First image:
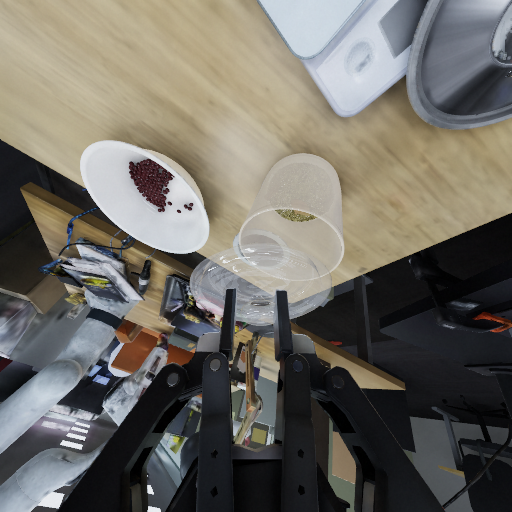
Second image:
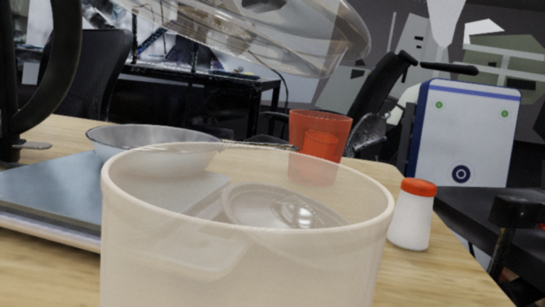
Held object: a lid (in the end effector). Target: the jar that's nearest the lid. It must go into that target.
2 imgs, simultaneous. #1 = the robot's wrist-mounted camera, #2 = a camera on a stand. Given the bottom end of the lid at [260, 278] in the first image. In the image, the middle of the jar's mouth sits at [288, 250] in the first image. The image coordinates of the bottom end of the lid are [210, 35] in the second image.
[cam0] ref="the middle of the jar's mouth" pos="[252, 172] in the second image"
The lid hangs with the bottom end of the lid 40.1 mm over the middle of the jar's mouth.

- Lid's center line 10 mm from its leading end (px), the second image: [221, 3]
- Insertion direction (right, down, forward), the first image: [0.25, -0.74, 0.62]
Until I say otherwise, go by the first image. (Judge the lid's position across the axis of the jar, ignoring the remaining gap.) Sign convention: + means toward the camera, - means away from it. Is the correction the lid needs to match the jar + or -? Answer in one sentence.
The correction is -.
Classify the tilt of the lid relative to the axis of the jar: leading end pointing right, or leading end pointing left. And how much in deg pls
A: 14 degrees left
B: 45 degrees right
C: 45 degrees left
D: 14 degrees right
A
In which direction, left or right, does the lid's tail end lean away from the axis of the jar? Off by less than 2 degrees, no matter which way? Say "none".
Right
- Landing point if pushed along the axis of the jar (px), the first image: [271, 239]
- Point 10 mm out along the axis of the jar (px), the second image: [256, 142]
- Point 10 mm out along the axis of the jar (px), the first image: [286, 259]
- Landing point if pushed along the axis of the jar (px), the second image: [198, 164]
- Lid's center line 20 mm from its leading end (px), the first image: [260, 304]
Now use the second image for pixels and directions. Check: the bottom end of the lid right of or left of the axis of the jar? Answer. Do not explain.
Left
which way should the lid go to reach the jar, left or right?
right
